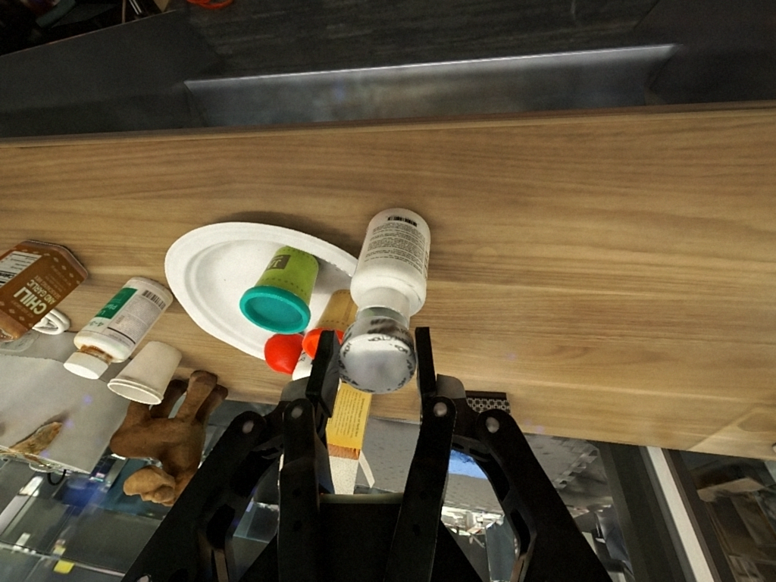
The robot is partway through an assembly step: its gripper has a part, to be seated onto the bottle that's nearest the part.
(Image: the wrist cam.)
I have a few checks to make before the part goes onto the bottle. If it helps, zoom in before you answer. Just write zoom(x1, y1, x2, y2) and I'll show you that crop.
zoom(300, 270, 440, 410)
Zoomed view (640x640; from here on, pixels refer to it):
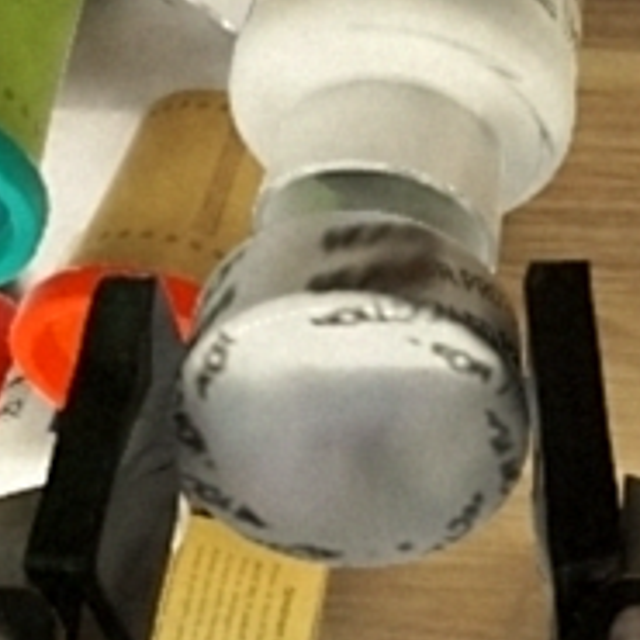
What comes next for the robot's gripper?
Swing the part's rear end 3° left and 19° away from the camera, pivoting on its leading end. Move the part 1 mm towards the camera. Then push it straight on.
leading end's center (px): [356, 337]
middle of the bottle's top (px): [374, 241]
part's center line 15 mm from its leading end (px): [348, 426]
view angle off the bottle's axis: 55°
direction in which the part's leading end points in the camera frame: [0.03, -0.50, 0.87]
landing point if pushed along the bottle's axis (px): [374, 244]
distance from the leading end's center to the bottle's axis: 1 mm
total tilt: 20°
